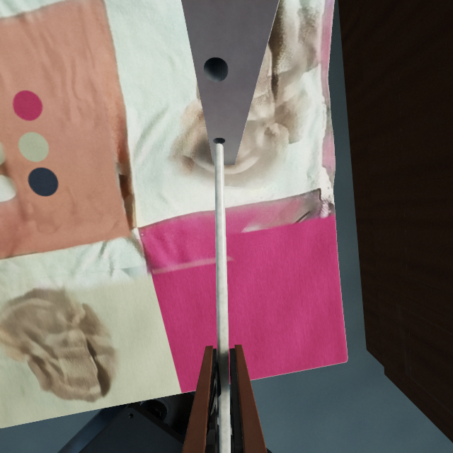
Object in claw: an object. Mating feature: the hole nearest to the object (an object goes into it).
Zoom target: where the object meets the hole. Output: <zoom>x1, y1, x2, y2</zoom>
<zoom>120, 50, 310, 240</zoom>
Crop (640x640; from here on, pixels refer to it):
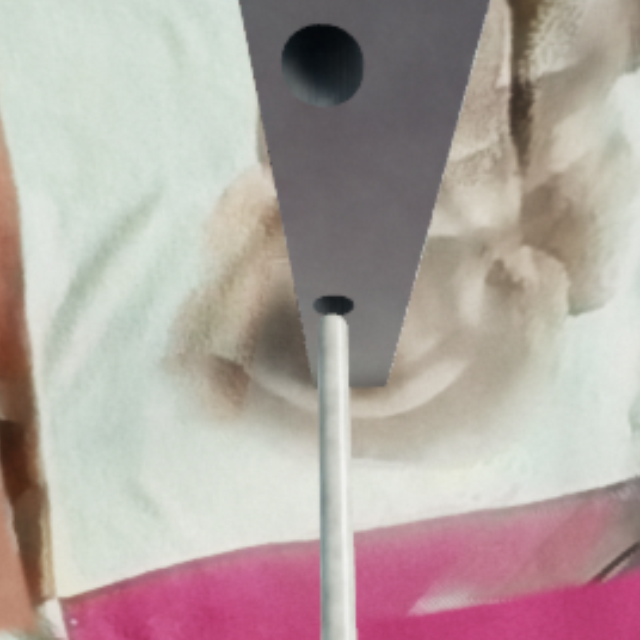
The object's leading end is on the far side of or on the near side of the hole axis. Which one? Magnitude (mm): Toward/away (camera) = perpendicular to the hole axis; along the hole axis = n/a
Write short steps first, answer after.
Leading end at x=331, y=320, hole at x=322, y=69
Gap along the axis ≈ 26.2 mm
Pushed straight in, it lands at x=325, y=131
Its miss has a component of 62.3 px to the far side
Scale that way ≈ 6.75 px/mm
Offset = 62.3 / 6.75 = 9.2 mm
Answer: Far side, 9.2 mm
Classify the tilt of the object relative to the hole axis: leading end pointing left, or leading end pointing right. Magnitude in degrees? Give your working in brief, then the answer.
Leading end at x=331, y=320
30 mm back along its center line: x=336, y=518
If it were straight, that would be at x=338, y=518
The difference has a component of 2.1 px left
At about 6.29 px/mm, that's 2.1 / 6.29 = 0.3 mm
Its rear end leans asin(0.3 / 30) = 1° that way, so its leading end points right
Answer: Right, 1 degree
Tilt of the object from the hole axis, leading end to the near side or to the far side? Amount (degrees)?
Far side, 1 degree
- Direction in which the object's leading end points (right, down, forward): [-0.02, -1.00, -0.08]
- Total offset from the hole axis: 9.2 mm
